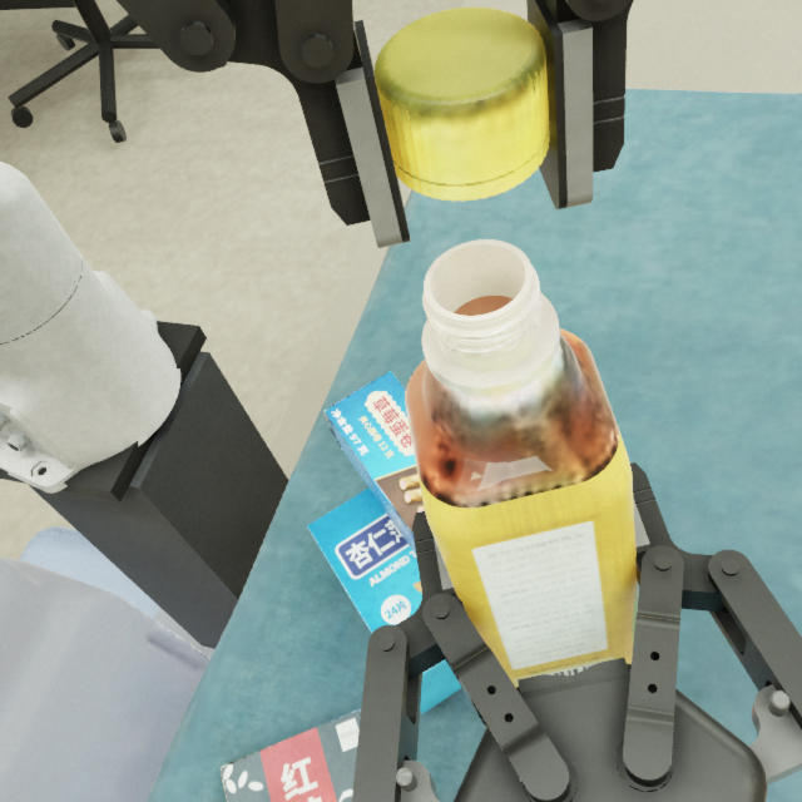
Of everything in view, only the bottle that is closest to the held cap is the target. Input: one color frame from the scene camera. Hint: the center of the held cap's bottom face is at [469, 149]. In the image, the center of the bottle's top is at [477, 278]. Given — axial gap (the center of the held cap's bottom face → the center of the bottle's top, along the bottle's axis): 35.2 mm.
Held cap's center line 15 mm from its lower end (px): [461, 82]
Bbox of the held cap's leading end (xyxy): [391, 99, 549, 203]
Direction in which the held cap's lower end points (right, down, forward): [0.16, 0.58, 0.80]
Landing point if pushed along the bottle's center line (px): [493, 273]
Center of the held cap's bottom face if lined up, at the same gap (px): [450, 155]
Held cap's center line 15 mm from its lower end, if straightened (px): [456, 83]
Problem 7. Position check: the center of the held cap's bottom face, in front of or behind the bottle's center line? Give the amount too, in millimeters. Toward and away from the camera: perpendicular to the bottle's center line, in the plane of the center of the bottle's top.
0.6 mm behind
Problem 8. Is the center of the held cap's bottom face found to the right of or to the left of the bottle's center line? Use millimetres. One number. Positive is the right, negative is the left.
3.8
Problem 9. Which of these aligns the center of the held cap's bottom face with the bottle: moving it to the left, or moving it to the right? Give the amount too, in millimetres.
3.8 mm left
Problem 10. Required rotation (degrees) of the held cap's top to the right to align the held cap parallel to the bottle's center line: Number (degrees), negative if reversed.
-3
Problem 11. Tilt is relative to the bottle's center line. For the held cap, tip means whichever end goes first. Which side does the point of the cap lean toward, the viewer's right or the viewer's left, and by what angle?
The viewer's left, 3°
